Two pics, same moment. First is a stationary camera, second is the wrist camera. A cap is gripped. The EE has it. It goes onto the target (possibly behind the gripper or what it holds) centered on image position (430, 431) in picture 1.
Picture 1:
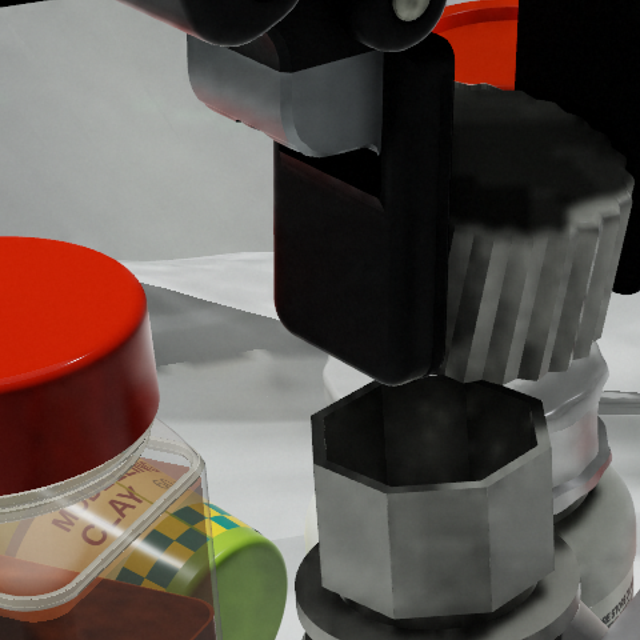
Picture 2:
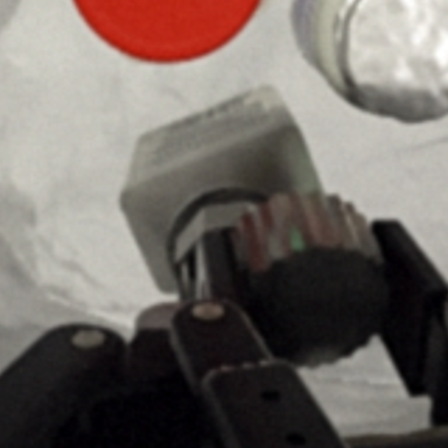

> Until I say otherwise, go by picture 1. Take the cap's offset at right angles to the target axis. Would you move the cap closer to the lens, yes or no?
Yes

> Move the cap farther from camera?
No

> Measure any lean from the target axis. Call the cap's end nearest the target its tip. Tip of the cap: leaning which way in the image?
Left

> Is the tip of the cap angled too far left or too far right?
Too far left

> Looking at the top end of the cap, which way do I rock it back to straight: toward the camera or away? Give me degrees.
Away from the camera, 7°

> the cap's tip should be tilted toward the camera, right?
yes

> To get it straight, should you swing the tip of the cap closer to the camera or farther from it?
closer

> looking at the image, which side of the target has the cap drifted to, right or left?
right
